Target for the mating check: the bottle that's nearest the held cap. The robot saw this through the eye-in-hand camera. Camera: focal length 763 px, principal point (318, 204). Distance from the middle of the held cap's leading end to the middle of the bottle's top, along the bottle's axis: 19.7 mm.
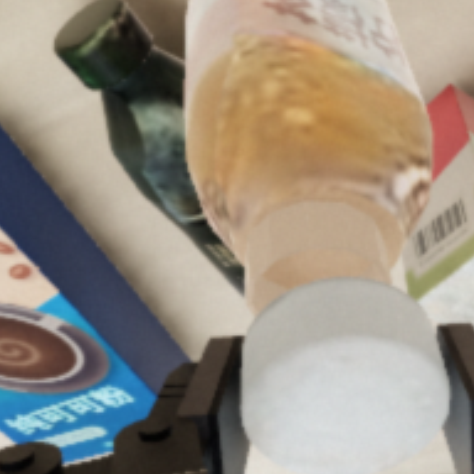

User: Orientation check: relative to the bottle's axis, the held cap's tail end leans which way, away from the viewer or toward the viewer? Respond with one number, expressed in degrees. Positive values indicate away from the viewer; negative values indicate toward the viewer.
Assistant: -10.0

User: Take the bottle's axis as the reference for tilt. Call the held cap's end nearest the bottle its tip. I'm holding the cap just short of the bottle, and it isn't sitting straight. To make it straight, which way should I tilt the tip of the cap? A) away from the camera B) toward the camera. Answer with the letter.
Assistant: B

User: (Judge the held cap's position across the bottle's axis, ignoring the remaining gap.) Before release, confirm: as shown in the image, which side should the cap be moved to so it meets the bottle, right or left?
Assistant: Left

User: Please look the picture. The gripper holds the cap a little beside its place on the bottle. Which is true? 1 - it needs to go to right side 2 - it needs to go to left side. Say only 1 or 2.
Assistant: 2

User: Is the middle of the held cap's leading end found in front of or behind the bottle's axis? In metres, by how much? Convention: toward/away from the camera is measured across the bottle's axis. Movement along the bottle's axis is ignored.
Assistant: In front, 0.0063 m

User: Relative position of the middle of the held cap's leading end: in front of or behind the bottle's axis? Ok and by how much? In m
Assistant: In front, 0.0063 m

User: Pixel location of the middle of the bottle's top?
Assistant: (319, 295)

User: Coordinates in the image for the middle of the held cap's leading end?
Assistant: (338, 350)

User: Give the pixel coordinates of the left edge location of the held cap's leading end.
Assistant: (241, 360)

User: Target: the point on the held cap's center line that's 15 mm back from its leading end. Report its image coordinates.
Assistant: (346, 407)

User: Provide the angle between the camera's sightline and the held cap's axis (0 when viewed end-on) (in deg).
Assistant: 44.8 deg

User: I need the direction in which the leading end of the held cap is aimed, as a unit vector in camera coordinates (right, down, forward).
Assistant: [-0.07, -0.55, 0.83]

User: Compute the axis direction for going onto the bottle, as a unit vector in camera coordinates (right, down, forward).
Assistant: [-0.07, -0.69, 0.72]

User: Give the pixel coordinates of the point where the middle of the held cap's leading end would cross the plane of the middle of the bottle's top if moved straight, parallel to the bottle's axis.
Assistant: (330, 275)

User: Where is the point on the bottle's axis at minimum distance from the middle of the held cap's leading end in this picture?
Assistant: (325, 369)
